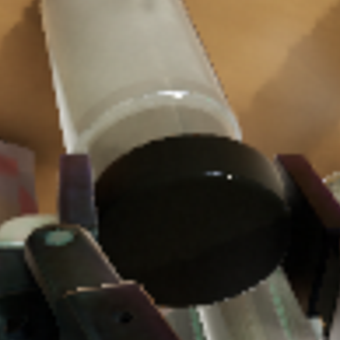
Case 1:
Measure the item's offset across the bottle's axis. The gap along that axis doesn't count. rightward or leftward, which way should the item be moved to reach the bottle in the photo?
leftward
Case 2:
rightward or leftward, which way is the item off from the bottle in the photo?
rightward
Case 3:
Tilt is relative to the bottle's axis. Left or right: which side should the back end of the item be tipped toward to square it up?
Right
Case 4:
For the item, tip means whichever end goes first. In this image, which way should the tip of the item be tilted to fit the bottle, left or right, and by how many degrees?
Left, 7 degrees
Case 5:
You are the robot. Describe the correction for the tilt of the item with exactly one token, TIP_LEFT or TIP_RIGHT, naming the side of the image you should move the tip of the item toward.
TIP_LEFT
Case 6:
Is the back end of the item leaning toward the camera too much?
Yes
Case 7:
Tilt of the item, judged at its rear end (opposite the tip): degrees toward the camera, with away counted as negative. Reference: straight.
4°
